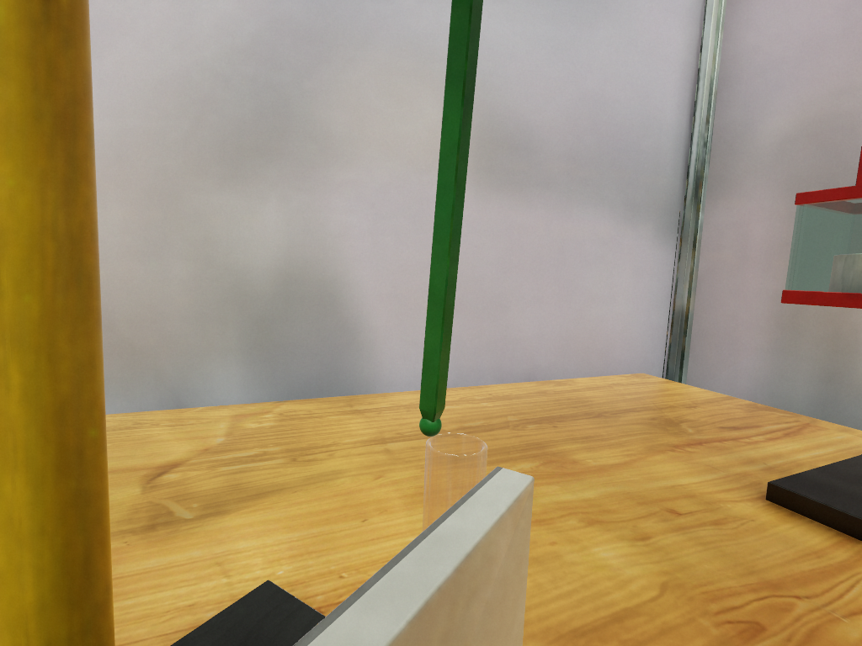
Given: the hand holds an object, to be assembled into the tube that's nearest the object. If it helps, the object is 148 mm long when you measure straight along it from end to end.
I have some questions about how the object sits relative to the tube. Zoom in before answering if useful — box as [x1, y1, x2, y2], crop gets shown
[340, 280, 530, 470]
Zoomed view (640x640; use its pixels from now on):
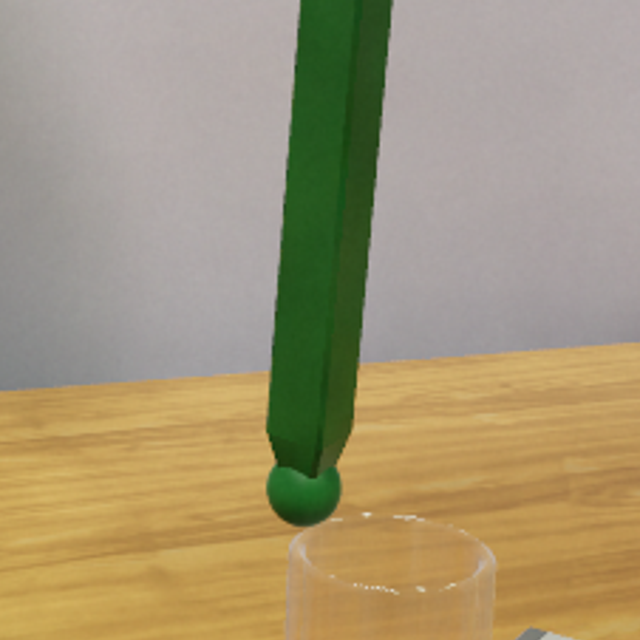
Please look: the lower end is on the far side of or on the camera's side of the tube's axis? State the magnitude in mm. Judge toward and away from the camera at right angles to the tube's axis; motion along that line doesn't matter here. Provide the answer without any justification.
0 mm
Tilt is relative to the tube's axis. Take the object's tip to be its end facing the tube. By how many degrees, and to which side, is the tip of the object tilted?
3° to the left
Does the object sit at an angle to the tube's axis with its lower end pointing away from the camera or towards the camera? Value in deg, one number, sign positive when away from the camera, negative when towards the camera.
6
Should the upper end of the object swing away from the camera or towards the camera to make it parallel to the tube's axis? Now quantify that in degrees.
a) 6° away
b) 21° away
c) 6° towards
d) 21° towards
a
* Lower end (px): [301, 523]
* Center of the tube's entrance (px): [392, 549]
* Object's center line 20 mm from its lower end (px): [328, 204]
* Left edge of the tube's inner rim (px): [304, 544]
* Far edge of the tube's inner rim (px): [391, 517]
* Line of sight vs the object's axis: 63°
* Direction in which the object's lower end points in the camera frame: [-0.08, 0.97, 0.21]
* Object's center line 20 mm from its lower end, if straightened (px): [315, 196]
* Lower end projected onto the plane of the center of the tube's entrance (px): [300, 546]
